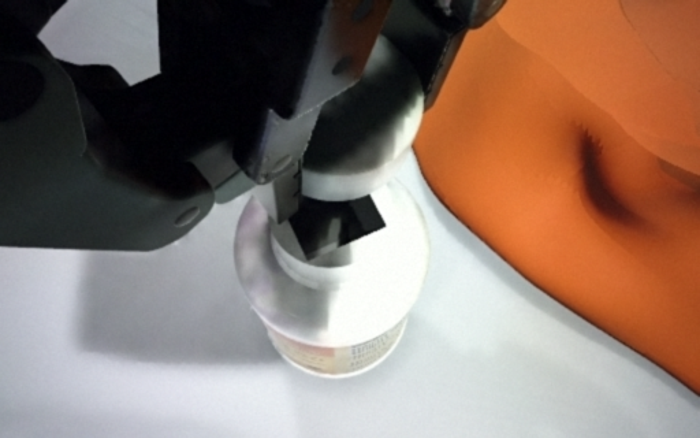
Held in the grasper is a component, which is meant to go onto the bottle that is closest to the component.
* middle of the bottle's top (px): (330, 208)
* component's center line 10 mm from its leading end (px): (335, 106)
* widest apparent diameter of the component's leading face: 159 px
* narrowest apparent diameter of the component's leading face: 141 px
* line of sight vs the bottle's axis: 24°
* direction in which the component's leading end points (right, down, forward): [-0.09, 0.32, 0.94]
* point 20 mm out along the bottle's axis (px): (328, 169)
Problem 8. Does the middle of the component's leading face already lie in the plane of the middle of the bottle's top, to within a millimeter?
no
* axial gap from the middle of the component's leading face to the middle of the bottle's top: 7.0 mm
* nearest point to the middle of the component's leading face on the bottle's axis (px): (329, 195)
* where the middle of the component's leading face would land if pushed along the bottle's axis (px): (333, 141)
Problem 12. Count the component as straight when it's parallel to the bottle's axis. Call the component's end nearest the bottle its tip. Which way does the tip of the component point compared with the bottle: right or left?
Left
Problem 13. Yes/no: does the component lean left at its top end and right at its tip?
no
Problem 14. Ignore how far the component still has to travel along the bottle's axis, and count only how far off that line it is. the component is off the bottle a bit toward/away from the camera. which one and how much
away, 18.8 mm
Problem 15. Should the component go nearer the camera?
Yes
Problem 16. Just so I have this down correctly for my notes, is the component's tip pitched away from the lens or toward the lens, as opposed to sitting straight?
Away
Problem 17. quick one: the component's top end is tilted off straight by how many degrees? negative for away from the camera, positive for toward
+5°
